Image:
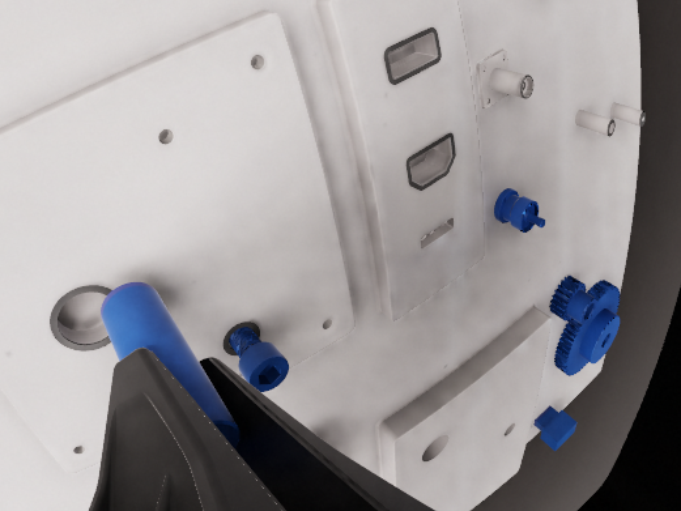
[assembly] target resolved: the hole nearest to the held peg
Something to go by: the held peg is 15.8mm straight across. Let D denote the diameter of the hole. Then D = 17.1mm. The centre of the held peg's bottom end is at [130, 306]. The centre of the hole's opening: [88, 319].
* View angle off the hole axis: 34°
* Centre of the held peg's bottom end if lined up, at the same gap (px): [93, 333]

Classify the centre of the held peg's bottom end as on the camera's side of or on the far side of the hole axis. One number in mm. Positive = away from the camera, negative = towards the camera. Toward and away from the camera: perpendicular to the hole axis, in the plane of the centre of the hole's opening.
-3.7

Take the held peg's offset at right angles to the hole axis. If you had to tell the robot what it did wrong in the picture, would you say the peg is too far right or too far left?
I'd say it's too far right.

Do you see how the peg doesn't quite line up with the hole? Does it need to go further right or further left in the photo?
It needs to go further left.
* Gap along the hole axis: 7.1 mm

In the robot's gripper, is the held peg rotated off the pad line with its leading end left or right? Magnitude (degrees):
0°
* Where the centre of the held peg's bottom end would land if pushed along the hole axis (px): [123, 293]
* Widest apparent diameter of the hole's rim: 63 px
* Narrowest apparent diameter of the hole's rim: 51 px
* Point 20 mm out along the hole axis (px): [103, 363]
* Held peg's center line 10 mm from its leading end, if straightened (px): [140, 327]
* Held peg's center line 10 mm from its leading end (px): [141, 330]
